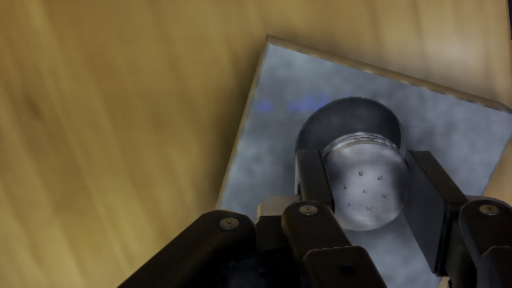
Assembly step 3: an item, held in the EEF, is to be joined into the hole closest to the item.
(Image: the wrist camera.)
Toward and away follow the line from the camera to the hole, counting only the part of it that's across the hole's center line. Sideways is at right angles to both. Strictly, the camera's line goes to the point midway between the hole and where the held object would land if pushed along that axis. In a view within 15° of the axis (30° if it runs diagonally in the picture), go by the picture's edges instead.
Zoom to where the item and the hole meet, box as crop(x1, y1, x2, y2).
crop(252, 28, 512, 288)
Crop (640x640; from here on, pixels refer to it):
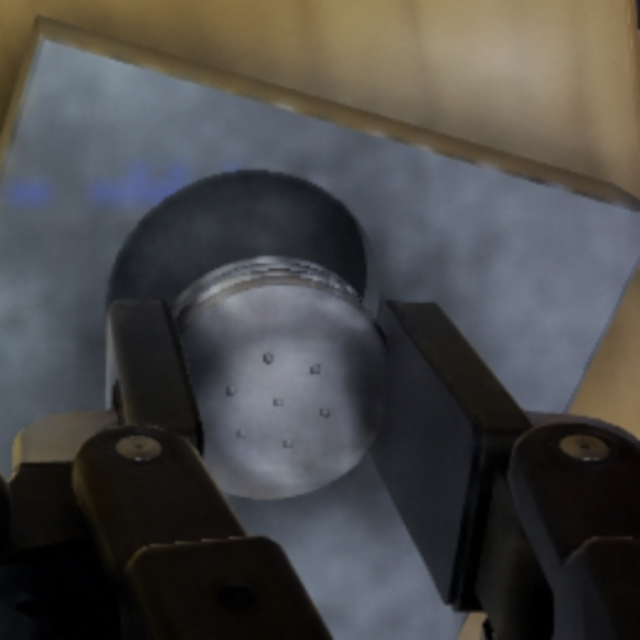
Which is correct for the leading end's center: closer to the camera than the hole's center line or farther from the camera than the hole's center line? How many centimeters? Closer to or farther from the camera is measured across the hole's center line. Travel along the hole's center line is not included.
farther, 0.76 cm
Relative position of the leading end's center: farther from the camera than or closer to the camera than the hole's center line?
farther
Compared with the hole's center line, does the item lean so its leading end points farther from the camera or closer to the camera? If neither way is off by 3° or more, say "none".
none
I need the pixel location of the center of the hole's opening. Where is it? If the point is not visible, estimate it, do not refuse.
(242, 303)
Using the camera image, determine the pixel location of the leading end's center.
(263, 366)
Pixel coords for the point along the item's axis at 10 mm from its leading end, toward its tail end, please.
(278, 399)
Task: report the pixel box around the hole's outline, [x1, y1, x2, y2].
[106, 170, 379, 425]
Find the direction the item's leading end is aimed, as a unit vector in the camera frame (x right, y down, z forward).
[0.00, -0.36, 0.93]
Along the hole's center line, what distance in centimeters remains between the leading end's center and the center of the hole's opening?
0.40 cm
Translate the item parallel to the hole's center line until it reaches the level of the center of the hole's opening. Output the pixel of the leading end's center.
(257, 353)
